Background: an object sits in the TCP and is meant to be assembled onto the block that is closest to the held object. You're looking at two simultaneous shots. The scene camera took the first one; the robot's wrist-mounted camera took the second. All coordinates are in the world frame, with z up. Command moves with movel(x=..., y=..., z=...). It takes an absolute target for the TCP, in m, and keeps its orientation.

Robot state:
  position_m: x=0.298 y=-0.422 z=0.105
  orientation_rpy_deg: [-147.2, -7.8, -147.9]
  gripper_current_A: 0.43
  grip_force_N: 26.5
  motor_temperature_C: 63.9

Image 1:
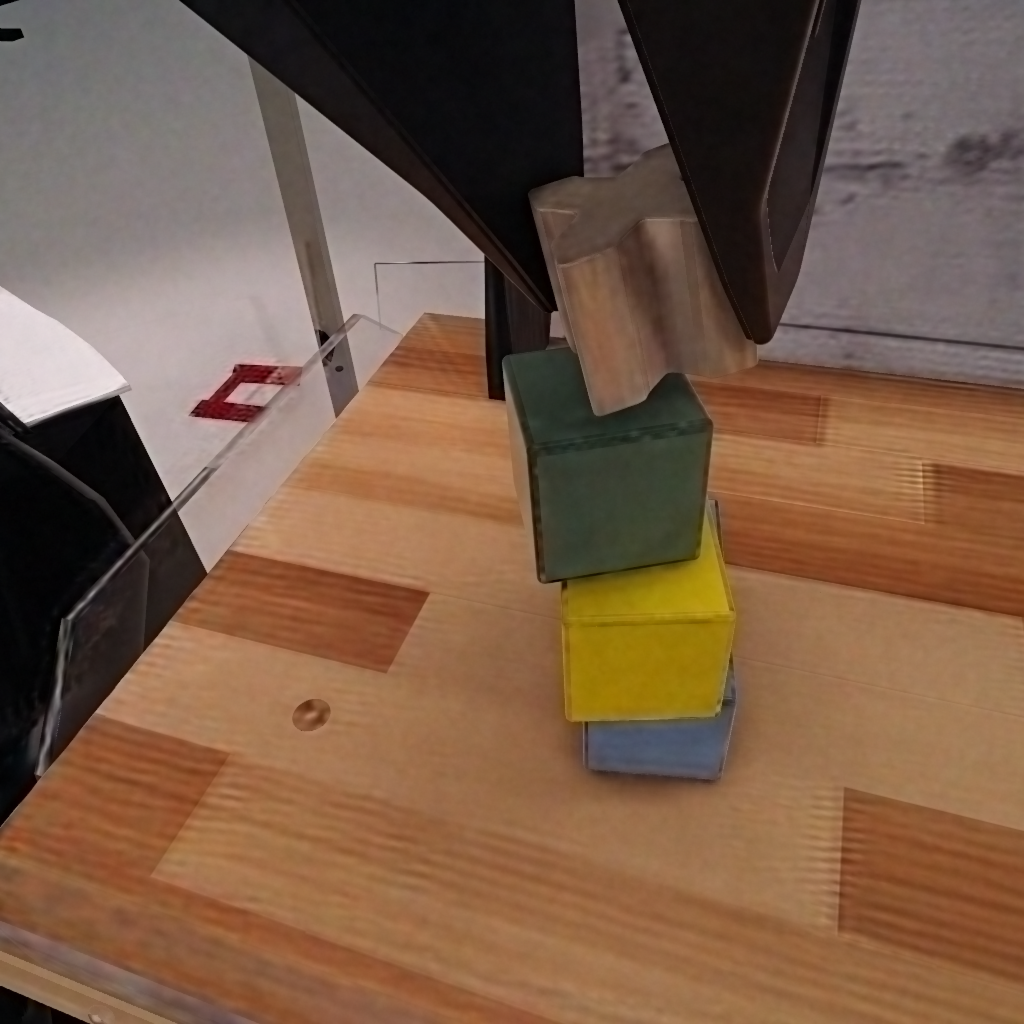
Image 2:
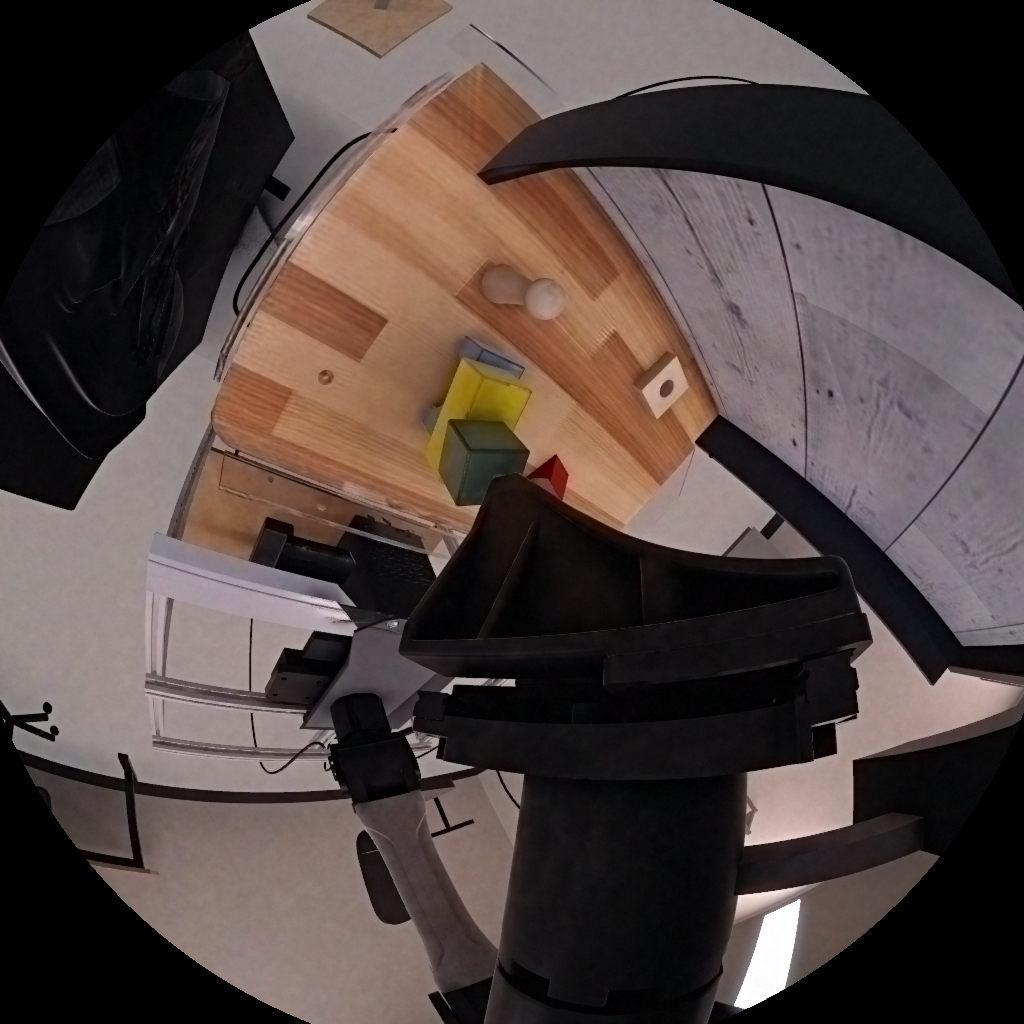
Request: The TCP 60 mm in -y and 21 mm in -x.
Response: movel(x=0.277, y=-0.482, z=0.105)
